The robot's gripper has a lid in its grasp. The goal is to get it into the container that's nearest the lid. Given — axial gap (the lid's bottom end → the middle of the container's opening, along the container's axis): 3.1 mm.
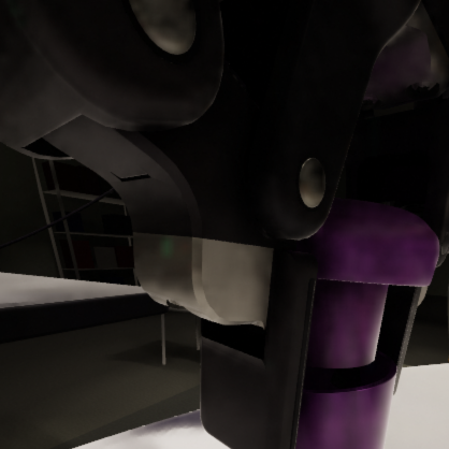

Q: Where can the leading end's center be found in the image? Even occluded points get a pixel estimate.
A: (315, 349)

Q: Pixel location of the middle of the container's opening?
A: (311, 358)

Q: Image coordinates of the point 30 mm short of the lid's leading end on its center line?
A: (331, 214)

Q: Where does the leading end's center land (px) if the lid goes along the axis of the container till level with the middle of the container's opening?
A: (314, 361)

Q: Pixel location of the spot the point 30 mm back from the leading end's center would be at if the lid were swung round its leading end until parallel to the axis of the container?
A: (322, 213)

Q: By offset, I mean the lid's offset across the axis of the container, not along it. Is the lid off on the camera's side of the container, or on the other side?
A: the camera's side

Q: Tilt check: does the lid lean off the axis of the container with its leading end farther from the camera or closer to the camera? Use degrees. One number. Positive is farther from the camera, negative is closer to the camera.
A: -2

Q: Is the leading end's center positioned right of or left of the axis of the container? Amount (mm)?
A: Right, 0.9 mm

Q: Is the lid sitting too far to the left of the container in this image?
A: No
